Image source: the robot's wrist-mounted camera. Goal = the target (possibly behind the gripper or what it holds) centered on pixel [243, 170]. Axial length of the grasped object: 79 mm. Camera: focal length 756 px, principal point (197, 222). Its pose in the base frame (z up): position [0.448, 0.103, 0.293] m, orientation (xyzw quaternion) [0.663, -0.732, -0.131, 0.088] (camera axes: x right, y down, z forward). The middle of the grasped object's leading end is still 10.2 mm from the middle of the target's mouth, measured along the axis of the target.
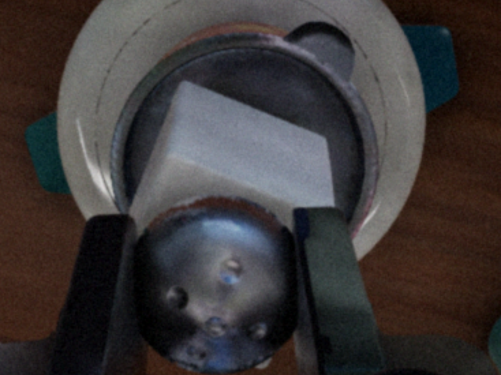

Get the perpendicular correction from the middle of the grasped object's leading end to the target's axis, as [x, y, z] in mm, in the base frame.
[-1.0, -4.2, 0.0]
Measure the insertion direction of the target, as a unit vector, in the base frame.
[0.00, 0.00, -1.00]
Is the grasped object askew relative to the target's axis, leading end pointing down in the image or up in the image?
Down
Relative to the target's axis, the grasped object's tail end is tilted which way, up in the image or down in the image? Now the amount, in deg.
Up, 2.3°
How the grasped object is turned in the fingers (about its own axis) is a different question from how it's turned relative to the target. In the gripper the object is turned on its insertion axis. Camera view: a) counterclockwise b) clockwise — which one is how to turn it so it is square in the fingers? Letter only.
a
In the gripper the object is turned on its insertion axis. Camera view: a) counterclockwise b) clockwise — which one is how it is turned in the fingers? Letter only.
b
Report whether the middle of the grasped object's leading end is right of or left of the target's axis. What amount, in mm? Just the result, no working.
Left, 4.3 mm
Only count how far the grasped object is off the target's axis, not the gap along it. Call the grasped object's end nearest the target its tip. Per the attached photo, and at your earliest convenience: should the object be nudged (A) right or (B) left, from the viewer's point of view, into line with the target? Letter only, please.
A
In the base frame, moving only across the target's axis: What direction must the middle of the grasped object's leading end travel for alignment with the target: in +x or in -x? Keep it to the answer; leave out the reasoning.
-x
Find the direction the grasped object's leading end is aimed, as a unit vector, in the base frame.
[-0.04, 0.00, -1.00]
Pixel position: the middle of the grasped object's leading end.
(225, 179)
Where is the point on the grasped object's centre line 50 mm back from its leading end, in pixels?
(220, 244)
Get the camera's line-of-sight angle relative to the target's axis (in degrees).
14.1°
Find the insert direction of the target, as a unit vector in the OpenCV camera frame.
[0.05, -0.31, 0.95]
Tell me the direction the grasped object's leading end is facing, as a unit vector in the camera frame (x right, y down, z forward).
[0.05, -0.27, 0.96]
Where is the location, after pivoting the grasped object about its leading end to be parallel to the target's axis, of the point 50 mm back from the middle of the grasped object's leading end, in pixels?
(221, 256)
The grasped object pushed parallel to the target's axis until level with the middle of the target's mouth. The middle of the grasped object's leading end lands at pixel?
(225, 168)
